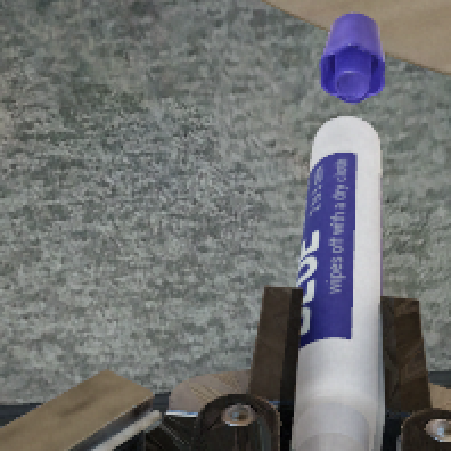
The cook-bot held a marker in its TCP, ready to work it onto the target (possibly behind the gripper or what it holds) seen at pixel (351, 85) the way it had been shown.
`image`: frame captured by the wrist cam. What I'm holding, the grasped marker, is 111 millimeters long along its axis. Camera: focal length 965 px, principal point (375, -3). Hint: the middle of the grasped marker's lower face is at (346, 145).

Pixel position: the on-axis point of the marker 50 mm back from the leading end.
(340, 270)
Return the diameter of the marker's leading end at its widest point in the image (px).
67 px
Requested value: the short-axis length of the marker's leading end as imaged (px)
58 px
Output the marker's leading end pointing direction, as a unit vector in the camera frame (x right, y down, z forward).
[0.00, -0.37, 0.93]
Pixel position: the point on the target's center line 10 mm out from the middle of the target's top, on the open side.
(350, 105)
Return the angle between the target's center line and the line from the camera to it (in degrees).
32.5 deg
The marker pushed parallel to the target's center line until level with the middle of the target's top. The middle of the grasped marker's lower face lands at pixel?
(350, 92)
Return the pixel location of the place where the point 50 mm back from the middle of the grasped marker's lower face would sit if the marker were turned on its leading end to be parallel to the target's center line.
(338, 287)
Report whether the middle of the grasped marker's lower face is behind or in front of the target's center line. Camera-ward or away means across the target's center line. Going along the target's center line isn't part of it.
Behind
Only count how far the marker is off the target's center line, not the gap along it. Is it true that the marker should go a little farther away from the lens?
No
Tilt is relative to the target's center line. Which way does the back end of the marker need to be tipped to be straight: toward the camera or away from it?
The back end needs to be tipped away from the camera.
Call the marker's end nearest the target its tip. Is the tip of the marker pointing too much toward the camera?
No
